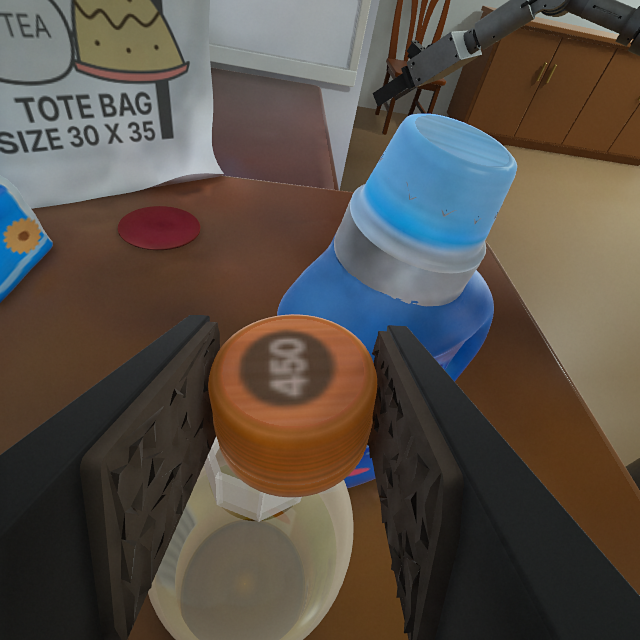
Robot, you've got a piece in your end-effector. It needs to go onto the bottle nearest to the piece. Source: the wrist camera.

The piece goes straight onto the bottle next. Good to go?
No. Tilt the piece's upper end 7° right and 2° toward the camera, pivoting on its leading end. Shift the piece 6 mm left. Then slide it straight on.
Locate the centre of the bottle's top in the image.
(263, 433)
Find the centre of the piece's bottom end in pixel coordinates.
(294, 423)
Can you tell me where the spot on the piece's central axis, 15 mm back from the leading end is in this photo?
(293, 378)
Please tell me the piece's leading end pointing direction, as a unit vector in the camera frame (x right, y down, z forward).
[-0.04, 0.74, 0.67]
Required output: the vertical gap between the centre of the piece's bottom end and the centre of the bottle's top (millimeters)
5 mm
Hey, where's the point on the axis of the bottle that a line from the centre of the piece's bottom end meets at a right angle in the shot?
(264, 422)
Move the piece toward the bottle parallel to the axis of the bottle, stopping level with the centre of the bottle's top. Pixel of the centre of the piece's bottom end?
(291, 435)
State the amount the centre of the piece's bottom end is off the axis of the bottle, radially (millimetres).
6 mm
